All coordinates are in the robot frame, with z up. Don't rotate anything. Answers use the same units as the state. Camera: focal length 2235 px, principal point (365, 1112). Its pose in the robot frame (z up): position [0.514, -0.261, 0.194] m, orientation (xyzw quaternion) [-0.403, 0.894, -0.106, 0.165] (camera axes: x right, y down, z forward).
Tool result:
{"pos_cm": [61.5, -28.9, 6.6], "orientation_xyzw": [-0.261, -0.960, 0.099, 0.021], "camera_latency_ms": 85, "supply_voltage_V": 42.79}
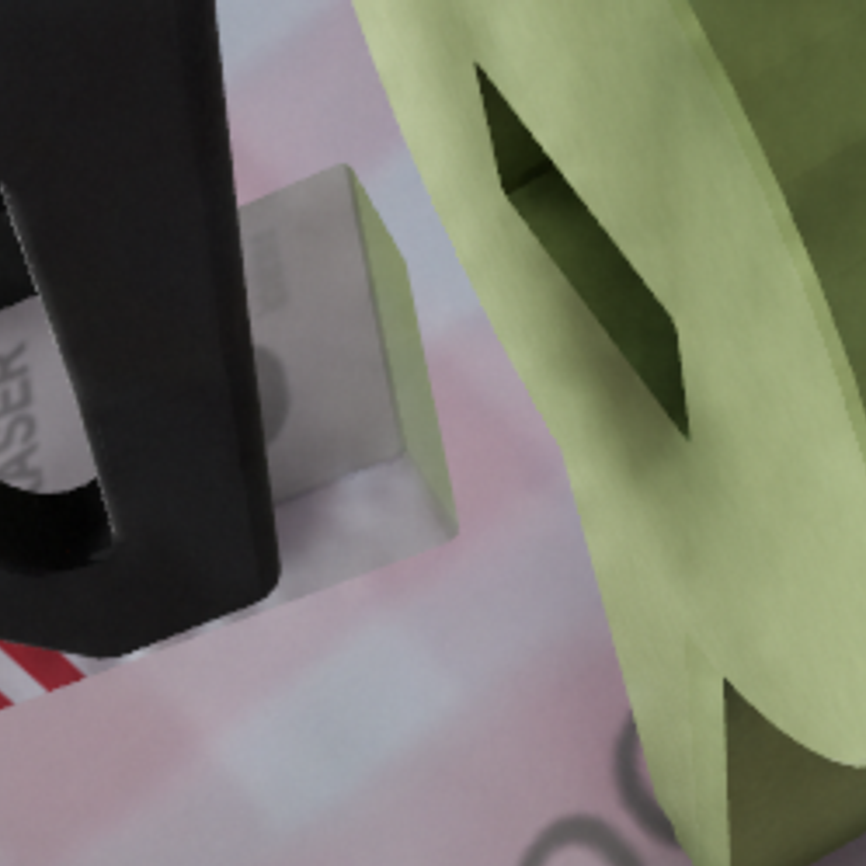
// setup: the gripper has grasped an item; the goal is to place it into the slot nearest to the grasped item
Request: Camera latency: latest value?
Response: 85 ms
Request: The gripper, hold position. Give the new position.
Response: [61.5, -28.9, 6.6]
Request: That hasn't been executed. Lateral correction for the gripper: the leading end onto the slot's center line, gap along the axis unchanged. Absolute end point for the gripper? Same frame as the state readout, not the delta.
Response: [61.5, -28.9, 6.5]
